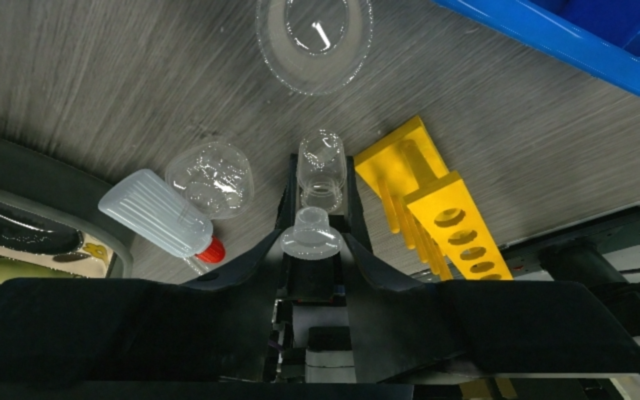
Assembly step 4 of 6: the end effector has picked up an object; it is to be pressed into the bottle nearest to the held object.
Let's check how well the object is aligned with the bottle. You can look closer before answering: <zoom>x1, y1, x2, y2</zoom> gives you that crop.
<zoom>240, 160, 380, 300</zoom>
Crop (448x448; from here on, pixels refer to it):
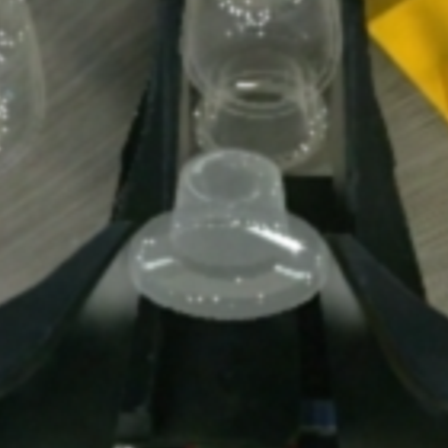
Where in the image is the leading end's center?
[230, 180]
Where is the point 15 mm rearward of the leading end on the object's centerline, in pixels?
[229, 241]
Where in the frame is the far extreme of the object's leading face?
[231, 209]
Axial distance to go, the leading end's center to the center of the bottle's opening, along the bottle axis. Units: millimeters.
26 mm
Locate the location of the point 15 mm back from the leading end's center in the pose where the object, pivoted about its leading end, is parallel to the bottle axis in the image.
[228, 237]
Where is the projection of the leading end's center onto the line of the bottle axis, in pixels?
[260, 211]
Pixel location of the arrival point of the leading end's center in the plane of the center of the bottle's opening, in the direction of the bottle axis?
[234, 98]
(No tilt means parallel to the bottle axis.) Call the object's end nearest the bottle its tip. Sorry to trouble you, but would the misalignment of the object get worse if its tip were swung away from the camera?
No
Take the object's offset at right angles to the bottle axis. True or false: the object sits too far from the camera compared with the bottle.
False
